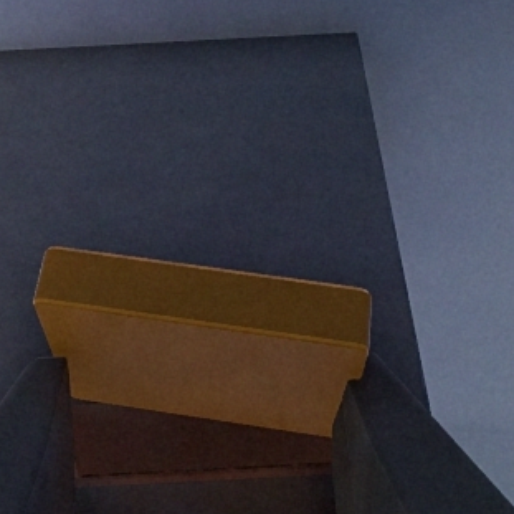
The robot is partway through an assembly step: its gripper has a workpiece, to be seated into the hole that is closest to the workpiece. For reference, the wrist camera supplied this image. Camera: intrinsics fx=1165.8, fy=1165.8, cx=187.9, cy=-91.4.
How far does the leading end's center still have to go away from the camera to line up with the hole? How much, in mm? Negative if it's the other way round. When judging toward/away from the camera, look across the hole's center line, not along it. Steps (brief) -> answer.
Leading end at [207, 393], hole at [210, 433]
Gap along the axis ≈ 3.2 mm
Pushed straight in, it lands at [208, 409]
Its miss has a component of 24.6 px farther from the camera
Scale that way ≈ 10.37 px/mm
Offset = 24.6 / 10.37 = 2.4 mm
Answer: -2.4

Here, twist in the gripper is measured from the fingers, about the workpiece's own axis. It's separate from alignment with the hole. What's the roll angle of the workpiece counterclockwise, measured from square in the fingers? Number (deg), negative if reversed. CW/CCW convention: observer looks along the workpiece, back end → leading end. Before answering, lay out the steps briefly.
Across its leading end, its midline runs from [73, 372] to [346, 413]
Square in the fingers, that would run from [70, 398] to [345, 387]
So it's rolled about 10° clockwise
Answer: -10

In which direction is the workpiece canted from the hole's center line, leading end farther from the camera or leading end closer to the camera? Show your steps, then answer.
Leading end at [207, 393]
20 mm back along its center line: [203, 321]
If it were straight, that would be at [201, 278]
The difference has a component of 40.7 px closer to the camera
At about 11.1 px/mm, that's 40.7 / 11.1 = 3.7 mm
Its back end leans asin(3.7 / 20) = 11° that way, so its leading end points farther from the camera
Answer: Farther

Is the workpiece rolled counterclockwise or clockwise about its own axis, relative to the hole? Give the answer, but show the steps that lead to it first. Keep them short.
Across its leading end, its midline runs from [73, 372] to [346, 413]
Matched to the hole, that would run from [70, 400] to [345, 385]
So it's rolled about 11° clockwise
Answer: Clockwise
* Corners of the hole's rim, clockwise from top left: [63, 405], [354, 390], [364, 462], [59, 478]
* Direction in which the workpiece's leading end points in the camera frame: [0.03, 0.62, 0.79]
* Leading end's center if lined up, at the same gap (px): [209, 417]
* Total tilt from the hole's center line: 11 degrees
